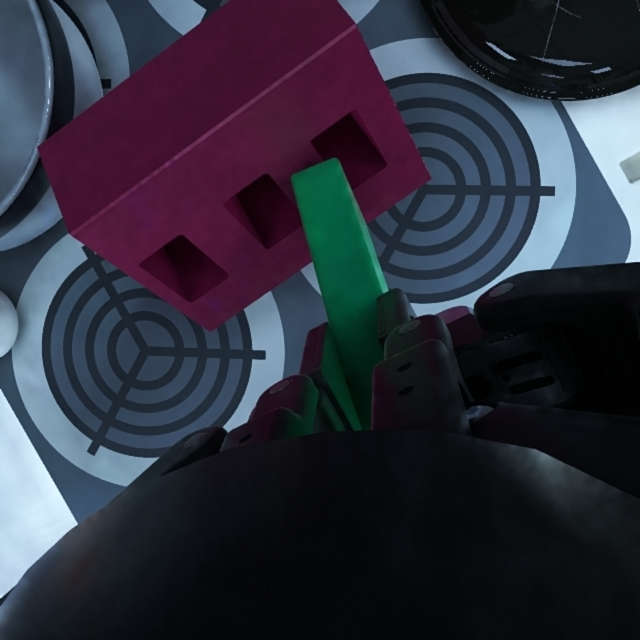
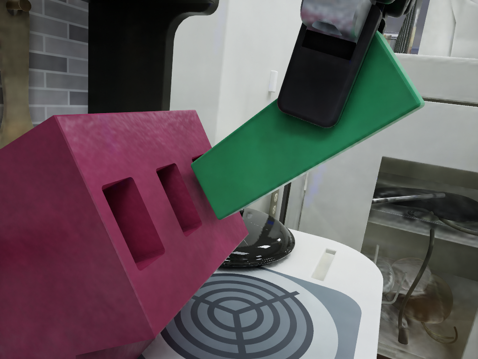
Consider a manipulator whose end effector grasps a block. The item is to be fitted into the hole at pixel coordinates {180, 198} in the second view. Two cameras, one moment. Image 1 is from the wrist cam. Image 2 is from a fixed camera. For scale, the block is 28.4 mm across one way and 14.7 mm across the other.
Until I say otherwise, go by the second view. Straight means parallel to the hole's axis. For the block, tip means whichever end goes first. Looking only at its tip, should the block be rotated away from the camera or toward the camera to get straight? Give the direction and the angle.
Toward the camera, 11°

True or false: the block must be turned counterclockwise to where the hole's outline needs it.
True

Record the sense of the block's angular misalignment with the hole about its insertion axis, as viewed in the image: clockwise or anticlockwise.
clockwise

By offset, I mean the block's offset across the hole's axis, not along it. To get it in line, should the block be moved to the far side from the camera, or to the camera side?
To the camera side, 18 mm.

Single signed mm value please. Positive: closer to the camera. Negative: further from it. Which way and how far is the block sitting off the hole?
-18

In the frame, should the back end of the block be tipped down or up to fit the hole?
down

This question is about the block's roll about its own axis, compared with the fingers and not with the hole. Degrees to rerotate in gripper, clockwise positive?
-6°
